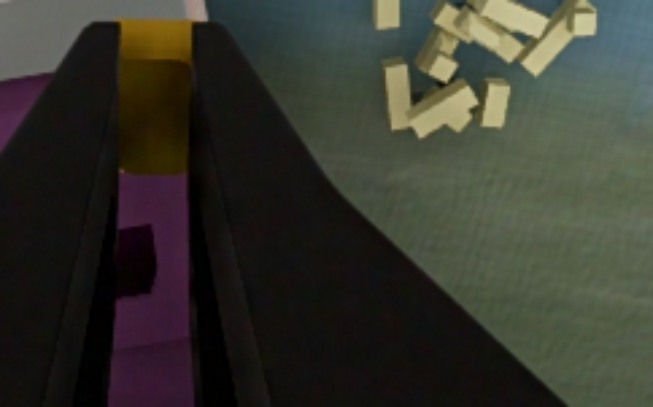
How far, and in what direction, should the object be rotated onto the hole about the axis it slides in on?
8 degrees counterclockwise
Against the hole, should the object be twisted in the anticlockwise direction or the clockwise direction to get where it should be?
anticlockwise
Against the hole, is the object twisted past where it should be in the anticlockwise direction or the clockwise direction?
clockwise
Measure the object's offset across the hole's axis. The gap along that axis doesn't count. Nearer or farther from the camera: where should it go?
farther
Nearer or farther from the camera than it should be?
nearer
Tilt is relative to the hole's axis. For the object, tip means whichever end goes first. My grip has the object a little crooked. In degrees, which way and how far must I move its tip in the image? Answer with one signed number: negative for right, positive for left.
-6°
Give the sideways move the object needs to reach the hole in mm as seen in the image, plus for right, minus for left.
-7.2 mm
